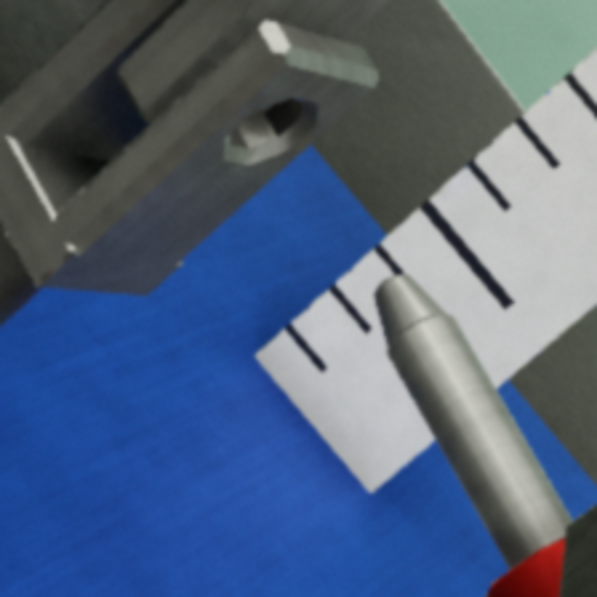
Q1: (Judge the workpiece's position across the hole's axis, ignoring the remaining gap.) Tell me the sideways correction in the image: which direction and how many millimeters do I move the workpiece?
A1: Left, 2 mm

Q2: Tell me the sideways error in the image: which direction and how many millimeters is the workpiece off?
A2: Right, 2 mm

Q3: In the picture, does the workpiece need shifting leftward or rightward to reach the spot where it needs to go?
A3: It needs shifting leftward.

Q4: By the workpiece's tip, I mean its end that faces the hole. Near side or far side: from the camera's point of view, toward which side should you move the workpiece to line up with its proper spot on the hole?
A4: Far side

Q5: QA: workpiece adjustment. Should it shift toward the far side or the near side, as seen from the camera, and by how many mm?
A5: Far side, 3 mm

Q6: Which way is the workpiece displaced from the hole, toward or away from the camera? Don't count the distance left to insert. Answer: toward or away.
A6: toward
